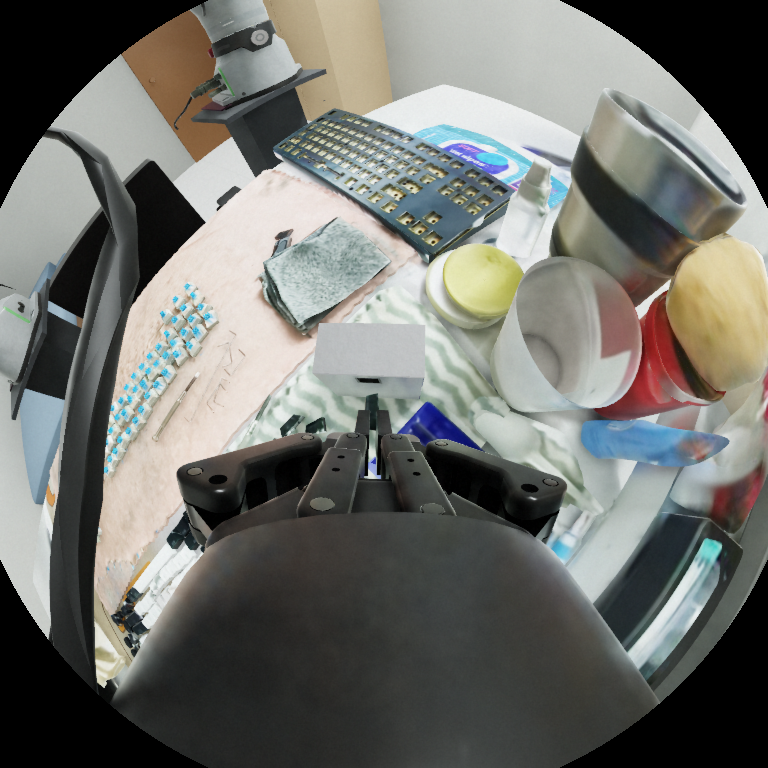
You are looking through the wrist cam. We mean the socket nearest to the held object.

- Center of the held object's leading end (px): (373, 394)
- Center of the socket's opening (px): (368, 380)
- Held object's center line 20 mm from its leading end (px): (371, 427)
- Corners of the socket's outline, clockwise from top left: (356, 378), (378, 378), (379, 383), (359, 382)
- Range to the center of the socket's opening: 17.2 cm
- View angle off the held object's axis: 65°
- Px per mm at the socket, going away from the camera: 0.4
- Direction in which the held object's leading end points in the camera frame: [0.06, -0.89, 0.46]
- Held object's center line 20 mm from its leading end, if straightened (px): (371, 429)
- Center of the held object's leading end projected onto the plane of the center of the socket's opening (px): (374, 380)
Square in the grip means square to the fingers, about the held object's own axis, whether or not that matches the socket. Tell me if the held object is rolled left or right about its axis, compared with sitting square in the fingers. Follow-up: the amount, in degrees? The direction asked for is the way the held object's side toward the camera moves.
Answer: Can't tell exactly from this view: probably between 18° left and 15° right. I'd look again from closer, or from another side.
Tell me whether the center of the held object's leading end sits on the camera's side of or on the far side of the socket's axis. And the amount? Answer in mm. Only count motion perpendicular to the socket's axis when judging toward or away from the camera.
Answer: Can't tell exactly from this view: probably between 8.0 mm to the camera's side and 3.0 mm to the far side. I'd look again from closer, or from another side.
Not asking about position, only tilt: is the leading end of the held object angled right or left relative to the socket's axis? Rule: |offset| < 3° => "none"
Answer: none
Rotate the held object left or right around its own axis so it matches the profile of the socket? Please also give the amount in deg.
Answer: Can't tell exactly from this view: somewhere between 19° left and 13° right. A closer look or another angle would help.
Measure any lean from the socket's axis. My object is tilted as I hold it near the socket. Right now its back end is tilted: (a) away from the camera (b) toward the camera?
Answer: b
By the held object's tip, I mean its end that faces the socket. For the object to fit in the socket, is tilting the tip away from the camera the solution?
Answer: No
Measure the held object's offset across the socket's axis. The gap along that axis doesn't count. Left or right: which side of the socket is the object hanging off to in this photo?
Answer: right
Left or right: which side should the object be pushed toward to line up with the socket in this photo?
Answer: left
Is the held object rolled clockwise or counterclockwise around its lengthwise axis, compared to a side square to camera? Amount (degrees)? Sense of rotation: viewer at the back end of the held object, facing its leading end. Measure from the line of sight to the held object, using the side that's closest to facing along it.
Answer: Unclear from this view: probably between 28° clockwise and 4° counterclockwise. I'd look again from closer, or from another side.
